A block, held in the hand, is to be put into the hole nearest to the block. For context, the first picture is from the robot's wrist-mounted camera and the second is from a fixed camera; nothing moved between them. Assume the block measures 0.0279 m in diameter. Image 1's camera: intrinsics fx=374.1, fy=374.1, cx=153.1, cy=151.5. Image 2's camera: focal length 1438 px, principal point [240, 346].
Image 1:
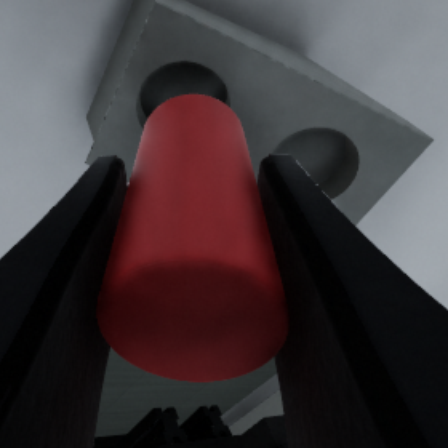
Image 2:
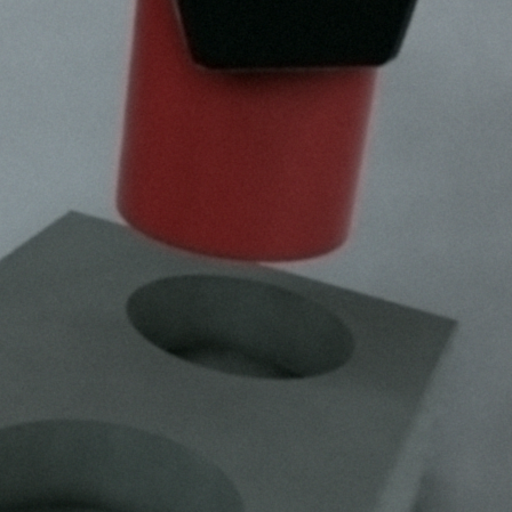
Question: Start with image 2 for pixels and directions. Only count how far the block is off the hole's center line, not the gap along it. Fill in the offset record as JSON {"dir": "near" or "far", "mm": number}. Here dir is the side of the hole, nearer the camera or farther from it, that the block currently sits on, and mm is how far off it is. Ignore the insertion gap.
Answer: {"dir": "near", "mm": 3.7}
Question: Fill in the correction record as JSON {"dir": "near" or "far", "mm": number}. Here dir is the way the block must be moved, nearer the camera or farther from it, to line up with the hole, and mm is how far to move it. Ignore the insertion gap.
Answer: {"dir": "far", "mm": 3.7}
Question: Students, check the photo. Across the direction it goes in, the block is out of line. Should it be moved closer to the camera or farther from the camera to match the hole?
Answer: Farther
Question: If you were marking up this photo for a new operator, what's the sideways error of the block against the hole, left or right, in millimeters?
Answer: Left, 3.4 mm
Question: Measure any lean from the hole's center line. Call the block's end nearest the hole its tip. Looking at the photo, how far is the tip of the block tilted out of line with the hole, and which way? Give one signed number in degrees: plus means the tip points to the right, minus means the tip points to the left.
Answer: 3°
